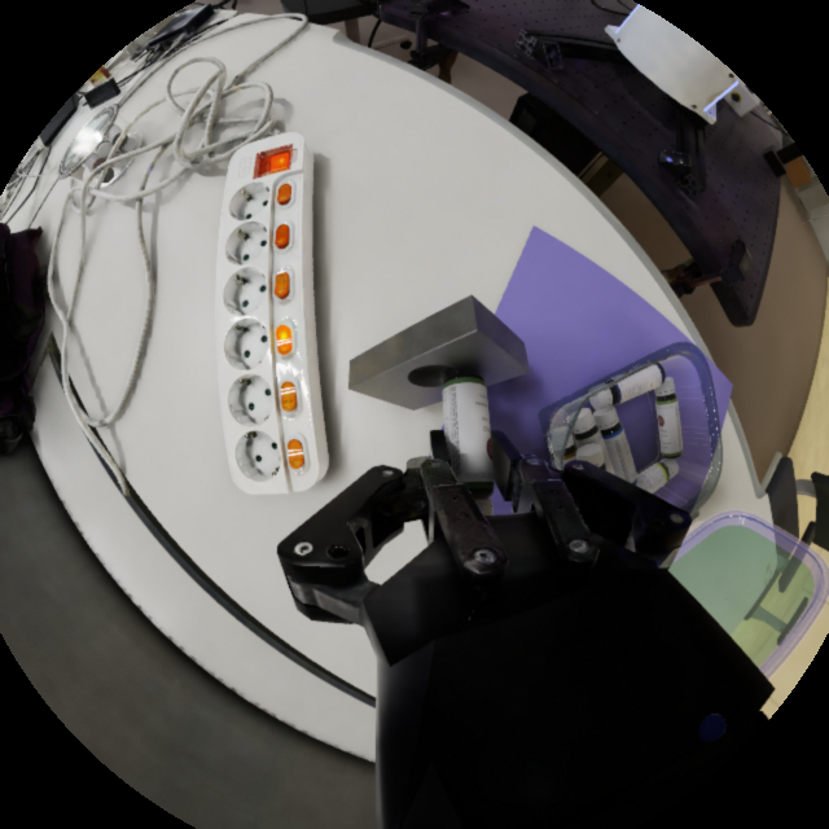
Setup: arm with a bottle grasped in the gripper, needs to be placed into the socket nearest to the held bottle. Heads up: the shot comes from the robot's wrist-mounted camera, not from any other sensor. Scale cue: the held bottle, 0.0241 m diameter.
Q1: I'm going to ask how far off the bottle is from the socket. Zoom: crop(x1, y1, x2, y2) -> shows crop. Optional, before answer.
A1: crop(370, 340, 550, 520)
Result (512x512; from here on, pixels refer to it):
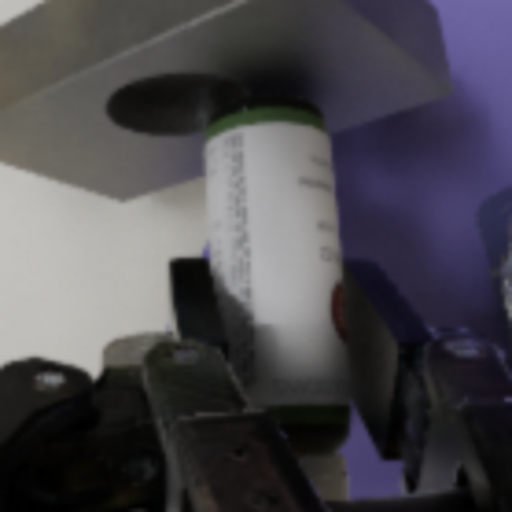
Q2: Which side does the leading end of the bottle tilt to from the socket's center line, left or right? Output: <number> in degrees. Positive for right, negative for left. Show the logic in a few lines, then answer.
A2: Leading end at (264, 114)
50 mm back along its center line: (281, 373)
If it were straight, that would be at (287, 372)
The difference has a component of 5.6 px left
At about 5.6 px/mm, that's 5.6 / 5.6 = 1.0 mm
Its tail end leans asin(1.0 / 50) = 1° that way, so its leading end points right
So: 1
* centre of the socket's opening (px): (179, 106)
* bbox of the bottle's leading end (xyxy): [206, 89, 322, 137]
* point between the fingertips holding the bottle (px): (271, 307)
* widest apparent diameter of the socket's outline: 147 px
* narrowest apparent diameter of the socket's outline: 62 px
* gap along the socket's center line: 1.9 mm
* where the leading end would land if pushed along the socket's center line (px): (263, 105)
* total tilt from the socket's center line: 1°
